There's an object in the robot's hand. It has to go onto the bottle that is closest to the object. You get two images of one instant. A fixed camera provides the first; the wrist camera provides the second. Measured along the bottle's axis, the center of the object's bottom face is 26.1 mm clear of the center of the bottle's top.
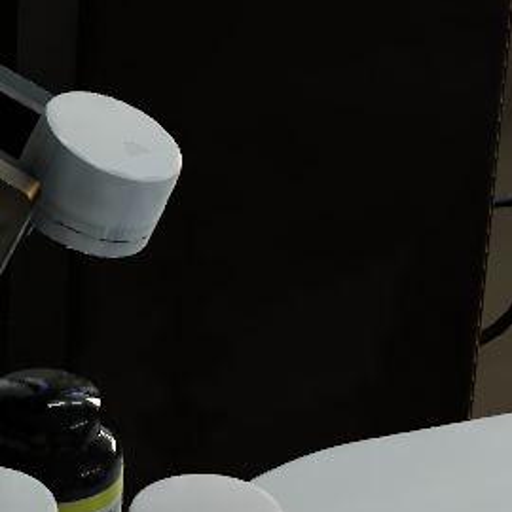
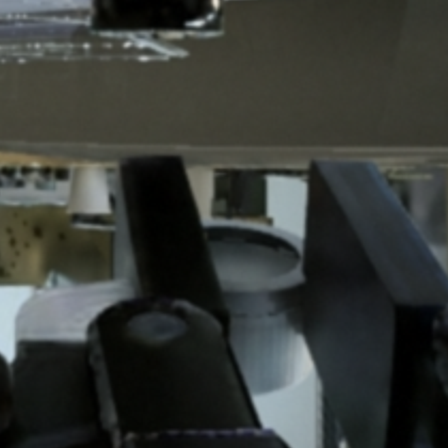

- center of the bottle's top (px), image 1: [44, 396]
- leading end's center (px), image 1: [78, 210]
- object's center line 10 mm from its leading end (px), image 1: [104, 156]
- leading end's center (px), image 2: [231, 252]
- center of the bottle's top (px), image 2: [157, 32]
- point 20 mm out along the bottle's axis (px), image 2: [156, 200]
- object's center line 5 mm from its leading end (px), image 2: [229, 290]
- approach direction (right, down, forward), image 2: [0.01, -0.99, 0.11]
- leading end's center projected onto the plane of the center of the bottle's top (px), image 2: [230, 34]
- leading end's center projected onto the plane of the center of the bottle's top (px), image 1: [72, 368]
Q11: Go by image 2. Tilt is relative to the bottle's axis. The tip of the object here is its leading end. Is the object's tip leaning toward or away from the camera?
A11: It's leaning toward the camera.
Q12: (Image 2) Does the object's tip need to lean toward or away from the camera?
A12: It needs to lean away from the camera.
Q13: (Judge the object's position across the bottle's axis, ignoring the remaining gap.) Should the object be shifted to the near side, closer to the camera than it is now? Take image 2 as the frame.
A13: Yes
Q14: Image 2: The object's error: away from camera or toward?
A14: Away from the camera.
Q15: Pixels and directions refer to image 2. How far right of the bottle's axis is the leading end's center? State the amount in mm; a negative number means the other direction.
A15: 8.9
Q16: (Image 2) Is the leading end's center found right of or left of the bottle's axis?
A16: right
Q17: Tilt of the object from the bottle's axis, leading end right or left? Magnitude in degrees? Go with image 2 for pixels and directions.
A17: right, 2°
